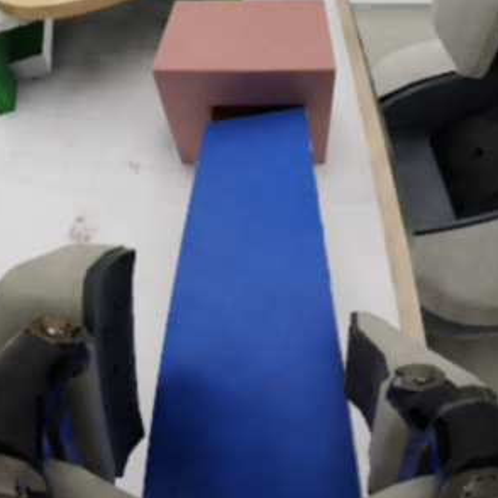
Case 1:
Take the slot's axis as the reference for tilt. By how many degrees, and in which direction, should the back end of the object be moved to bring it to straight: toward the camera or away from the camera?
15°, away from the camera
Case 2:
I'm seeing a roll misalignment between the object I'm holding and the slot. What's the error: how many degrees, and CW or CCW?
10° CCW
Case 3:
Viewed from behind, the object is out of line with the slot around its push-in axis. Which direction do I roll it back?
Clockwise
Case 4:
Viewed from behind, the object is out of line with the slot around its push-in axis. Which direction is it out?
Counterclockwise
